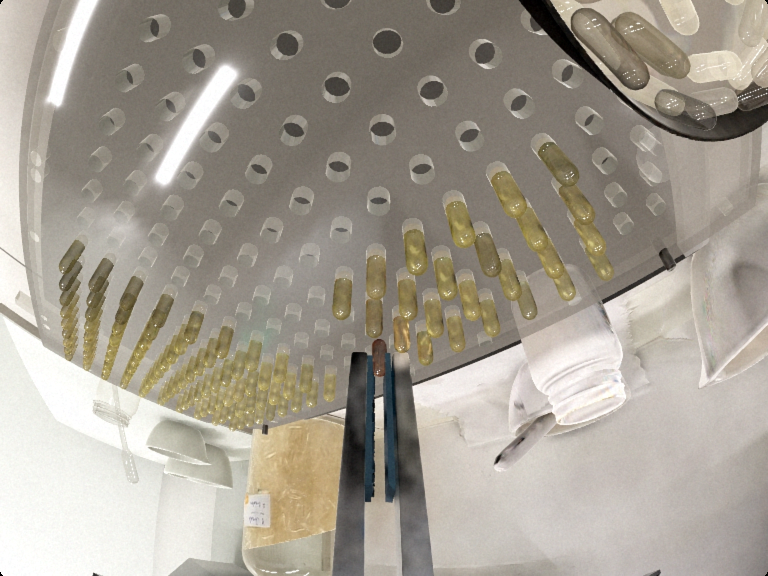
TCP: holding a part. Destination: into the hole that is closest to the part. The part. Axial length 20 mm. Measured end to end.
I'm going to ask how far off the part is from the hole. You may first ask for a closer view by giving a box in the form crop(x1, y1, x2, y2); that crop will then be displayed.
crop(330, 310, 430, 410)
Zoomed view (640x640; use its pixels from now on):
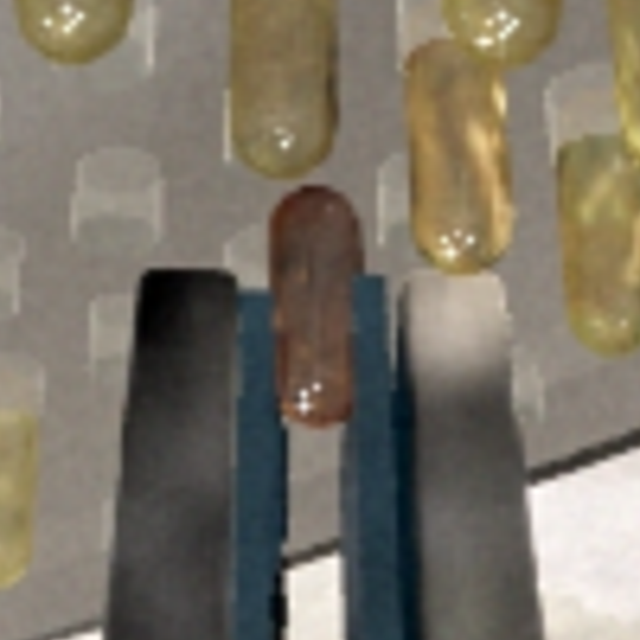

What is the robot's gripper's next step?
Tilt the part's tail end 20° further from the camera, pivoting on its leading end. Move the part 2.6 mm to the left. Then guide it straight in.

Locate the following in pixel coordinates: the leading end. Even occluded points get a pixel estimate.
[313, 201]

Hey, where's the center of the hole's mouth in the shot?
[273, 157]

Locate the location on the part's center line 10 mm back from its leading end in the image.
[317, 305]

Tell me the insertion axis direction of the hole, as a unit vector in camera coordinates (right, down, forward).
[-0.02, -0.77, 0.64]

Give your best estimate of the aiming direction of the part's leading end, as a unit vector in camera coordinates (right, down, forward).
[-0.04, -0.51, 0.86]

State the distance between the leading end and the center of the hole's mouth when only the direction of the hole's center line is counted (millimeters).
3.5 mm

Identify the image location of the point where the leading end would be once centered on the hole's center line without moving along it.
[273, 202]

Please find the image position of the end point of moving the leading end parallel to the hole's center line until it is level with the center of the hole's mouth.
[312, 156]
